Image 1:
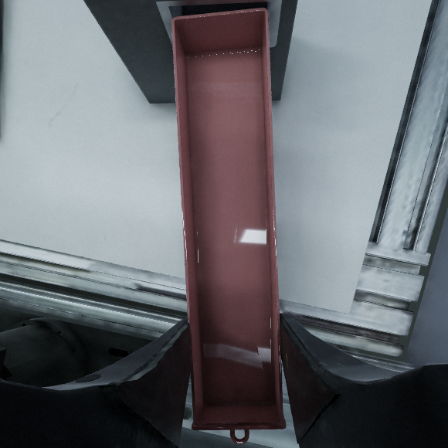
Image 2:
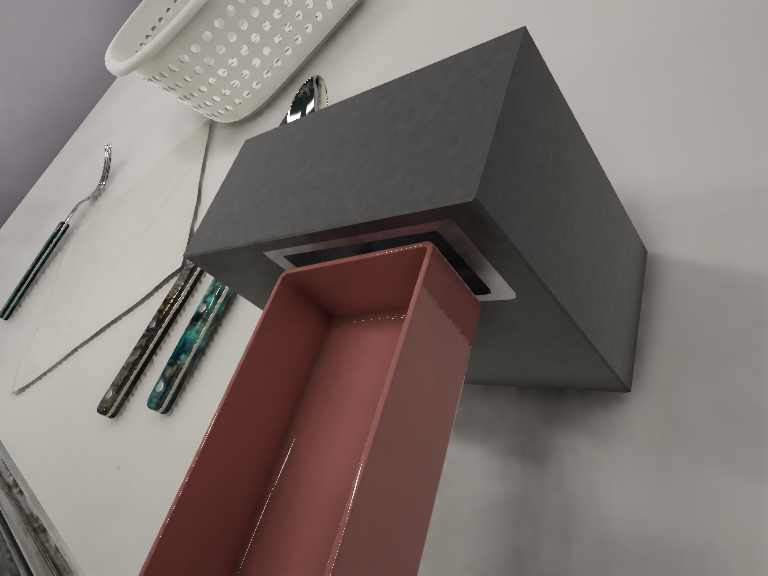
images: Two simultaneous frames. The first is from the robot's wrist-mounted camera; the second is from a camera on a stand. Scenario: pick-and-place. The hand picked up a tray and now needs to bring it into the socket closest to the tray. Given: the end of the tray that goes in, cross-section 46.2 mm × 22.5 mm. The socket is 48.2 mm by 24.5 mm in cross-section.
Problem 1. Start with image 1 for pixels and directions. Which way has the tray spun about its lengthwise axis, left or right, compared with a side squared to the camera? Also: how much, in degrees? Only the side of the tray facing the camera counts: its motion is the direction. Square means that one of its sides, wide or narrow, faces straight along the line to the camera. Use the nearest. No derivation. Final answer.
3° left
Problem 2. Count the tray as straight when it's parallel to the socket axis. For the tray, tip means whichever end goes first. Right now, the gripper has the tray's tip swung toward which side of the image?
Left
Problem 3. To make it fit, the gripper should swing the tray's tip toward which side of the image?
Right
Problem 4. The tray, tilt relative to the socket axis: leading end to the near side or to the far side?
Far side
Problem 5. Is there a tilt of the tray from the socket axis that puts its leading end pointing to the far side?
Yes
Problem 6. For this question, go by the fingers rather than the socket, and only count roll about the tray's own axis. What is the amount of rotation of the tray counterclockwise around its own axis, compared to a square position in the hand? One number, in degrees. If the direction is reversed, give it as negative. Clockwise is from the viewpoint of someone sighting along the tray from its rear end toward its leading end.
1
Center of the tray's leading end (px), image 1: x=221, y=32
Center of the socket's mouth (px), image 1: x=221, y=26
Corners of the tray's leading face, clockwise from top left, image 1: x=171, y=16, x=267, y=6, x=264, y=47, x=182, y=55
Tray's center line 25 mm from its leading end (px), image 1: x=223, y=83
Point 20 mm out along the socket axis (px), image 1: x=221, y=69
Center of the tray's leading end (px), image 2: x=378, y=284
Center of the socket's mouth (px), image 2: x=382, y=273
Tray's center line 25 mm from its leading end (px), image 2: x=344, y=379
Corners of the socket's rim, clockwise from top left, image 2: x=282, y=256, x=436, y=230, x=495, y=294, x=344, y=304
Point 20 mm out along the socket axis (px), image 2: x=355, y=349
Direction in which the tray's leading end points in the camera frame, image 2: [0.29, -0.81, 0.51]
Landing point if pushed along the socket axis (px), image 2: x=382, y=274
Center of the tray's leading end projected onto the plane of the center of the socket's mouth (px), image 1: x=221, y=26
